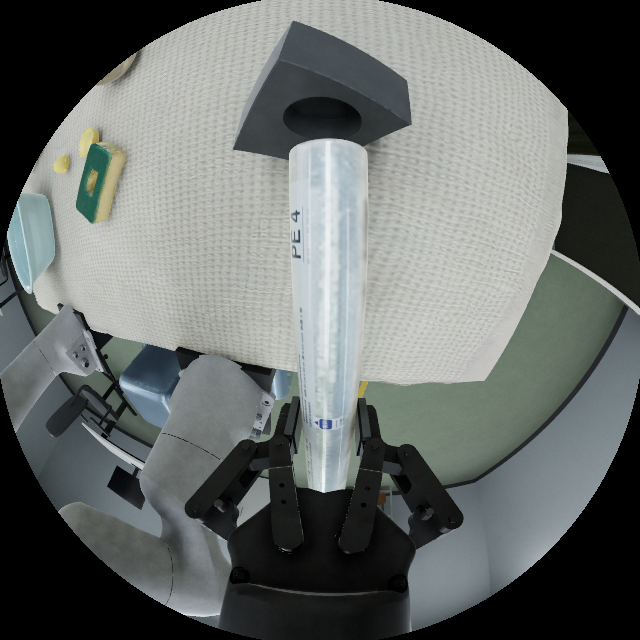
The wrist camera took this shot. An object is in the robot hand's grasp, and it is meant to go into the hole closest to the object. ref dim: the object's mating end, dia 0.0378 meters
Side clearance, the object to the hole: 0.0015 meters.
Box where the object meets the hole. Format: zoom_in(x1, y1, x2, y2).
zoom_in(160, 10, 530, 380)
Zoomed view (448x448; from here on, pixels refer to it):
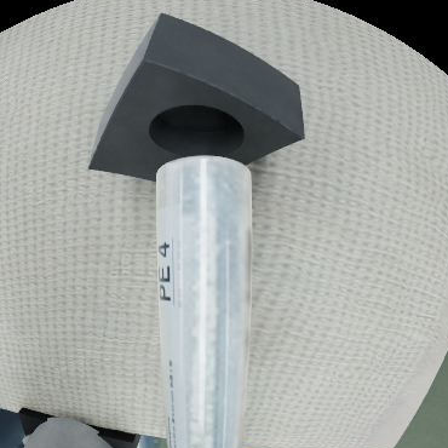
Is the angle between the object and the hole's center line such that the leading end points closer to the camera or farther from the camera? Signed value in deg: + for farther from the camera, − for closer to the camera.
-9
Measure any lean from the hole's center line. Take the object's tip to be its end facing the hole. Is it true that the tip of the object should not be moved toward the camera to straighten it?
Yes
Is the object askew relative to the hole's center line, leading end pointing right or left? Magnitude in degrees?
left, 6°
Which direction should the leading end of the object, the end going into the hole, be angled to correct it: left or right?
right
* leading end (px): (203, 171)
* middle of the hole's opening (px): (196, 134)
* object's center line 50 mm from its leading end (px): (205, 288)
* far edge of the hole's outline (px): (194, 157)
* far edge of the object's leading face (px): (200, 185)
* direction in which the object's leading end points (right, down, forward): [-0.01, -0.93, -0.37]
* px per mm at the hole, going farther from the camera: 1.3
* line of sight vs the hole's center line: 52°
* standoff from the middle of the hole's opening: 21 mm
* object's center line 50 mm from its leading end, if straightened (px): (193, 287)
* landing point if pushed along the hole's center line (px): (207, 134)
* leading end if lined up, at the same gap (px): (192, 171)
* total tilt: 11°
